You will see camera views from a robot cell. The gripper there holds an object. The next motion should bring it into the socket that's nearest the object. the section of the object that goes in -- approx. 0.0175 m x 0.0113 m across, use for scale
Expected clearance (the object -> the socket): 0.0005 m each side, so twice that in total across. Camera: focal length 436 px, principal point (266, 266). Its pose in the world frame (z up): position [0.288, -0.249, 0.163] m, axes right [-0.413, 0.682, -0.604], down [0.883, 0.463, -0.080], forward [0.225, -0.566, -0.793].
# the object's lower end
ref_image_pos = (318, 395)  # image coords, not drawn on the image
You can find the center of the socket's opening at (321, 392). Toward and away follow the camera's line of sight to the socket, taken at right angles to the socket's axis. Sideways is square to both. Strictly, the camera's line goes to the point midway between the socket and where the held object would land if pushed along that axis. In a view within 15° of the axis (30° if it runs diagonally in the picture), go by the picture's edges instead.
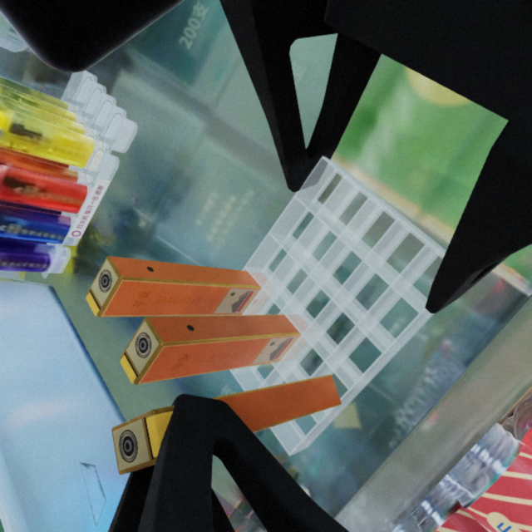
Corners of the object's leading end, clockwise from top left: (295, 387), (332, 373), (342, 404), (305, 416)
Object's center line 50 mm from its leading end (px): (226, 419)
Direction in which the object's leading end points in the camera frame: [0.62, 0.09, 0.78]
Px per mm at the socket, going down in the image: 2.8
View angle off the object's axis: 32.9°
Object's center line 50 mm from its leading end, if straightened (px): (229, 422)
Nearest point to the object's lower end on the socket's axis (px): (318, 393)
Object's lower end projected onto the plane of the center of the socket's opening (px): (321, 394)
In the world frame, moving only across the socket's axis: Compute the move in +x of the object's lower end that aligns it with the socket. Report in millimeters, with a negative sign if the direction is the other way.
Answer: -0.6
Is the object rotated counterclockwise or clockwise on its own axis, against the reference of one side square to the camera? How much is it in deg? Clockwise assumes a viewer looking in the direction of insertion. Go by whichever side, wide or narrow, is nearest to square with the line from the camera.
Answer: Counterclockwise, 3.9°
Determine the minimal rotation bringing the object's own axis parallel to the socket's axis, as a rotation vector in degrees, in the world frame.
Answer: [-1, 0, 0]
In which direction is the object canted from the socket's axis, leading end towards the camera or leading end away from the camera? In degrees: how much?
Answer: Towards, 0.8°
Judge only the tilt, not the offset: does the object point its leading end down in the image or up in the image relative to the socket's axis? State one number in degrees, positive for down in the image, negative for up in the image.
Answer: 1.2
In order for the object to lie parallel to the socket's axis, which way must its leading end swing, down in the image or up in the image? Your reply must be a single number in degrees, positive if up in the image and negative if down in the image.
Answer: 1.2
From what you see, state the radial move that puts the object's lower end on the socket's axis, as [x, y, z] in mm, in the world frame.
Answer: [-0.6, -0.4, 0.0]
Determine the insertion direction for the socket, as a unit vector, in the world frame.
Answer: [0.00, 0.00, -1.00]
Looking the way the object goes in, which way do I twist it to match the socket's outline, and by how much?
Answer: Counterclockwise, 23.7°
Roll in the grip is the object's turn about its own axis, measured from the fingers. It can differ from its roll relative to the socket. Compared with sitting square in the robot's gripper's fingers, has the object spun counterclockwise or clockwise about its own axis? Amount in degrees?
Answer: Clockwise, 24.6°
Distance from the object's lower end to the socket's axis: 0.7 mm
